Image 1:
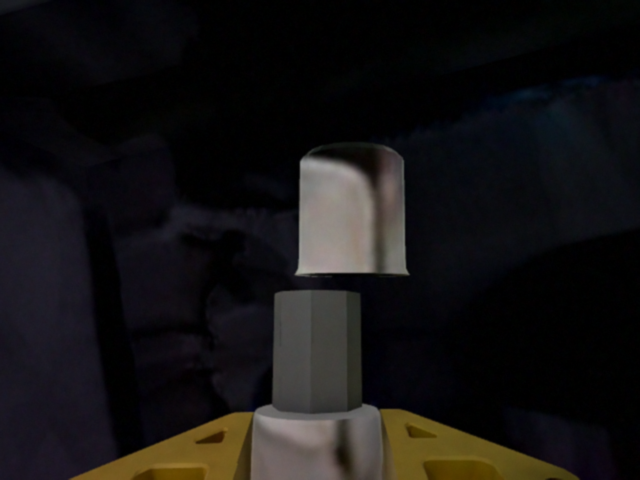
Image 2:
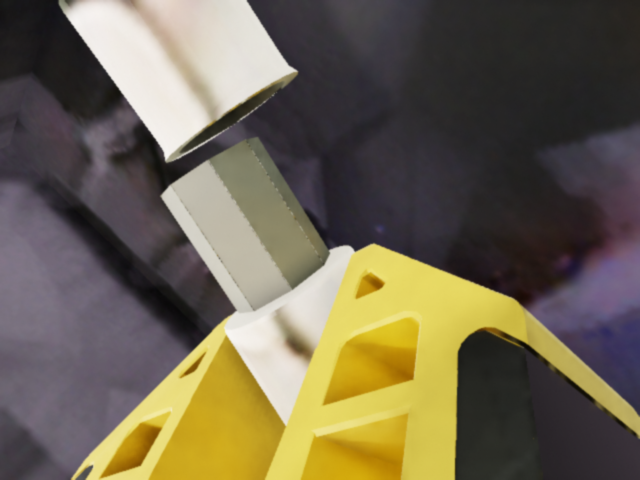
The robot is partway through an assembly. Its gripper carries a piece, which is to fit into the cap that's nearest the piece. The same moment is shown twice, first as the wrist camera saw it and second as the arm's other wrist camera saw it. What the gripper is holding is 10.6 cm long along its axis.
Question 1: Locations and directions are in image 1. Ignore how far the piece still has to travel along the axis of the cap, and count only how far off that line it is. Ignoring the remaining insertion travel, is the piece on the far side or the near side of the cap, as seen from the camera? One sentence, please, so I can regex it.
It is on the near side.
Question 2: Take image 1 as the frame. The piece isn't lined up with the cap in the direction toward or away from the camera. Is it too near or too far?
Too near
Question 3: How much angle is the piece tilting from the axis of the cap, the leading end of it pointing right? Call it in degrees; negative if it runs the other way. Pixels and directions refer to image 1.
-1
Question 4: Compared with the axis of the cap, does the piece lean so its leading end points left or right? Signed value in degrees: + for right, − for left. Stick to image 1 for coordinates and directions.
-1
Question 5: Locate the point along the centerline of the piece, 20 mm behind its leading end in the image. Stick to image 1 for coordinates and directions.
[317, 396]
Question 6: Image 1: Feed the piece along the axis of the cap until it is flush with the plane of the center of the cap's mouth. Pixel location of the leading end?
[317, 274]
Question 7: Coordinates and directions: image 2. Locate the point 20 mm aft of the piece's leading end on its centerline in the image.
[279, 273]
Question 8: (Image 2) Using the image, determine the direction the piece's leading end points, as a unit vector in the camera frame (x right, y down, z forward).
[-0.53, -0.84, -0.13]
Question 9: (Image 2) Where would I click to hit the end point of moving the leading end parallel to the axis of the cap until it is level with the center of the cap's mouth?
[194, 145]
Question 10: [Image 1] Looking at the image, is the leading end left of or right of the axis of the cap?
left
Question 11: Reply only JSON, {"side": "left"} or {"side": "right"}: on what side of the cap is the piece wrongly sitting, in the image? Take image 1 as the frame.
{"side": "left"}
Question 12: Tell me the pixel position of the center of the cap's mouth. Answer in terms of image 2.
[232, 117]
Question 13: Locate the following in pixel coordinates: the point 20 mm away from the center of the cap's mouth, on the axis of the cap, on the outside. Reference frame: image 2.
[307, 227]
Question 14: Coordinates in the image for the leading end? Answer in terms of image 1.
[317, 293]
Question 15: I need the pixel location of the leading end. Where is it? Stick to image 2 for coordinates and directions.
[209, 165]
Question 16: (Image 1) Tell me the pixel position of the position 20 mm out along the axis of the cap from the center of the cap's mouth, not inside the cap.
[352, 374]
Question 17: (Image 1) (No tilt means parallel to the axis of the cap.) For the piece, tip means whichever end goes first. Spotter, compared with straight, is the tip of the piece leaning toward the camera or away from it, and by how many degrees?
Away from the camera, 5°
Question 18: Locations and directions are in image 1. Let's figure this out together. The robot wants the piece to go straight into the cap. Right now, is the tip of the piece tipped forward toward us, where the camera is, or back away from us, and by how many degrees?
Back away from us, 5 degrees.
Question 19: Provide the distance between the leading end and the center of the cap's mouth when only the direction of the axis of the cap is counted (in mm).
3.7 mm
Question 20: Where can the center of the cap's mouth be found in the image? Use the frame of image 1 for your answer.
[352, 275]
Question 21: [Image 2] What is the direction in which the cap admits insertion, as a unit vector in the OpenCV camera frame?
[-0.55, -0.81, -0.21]
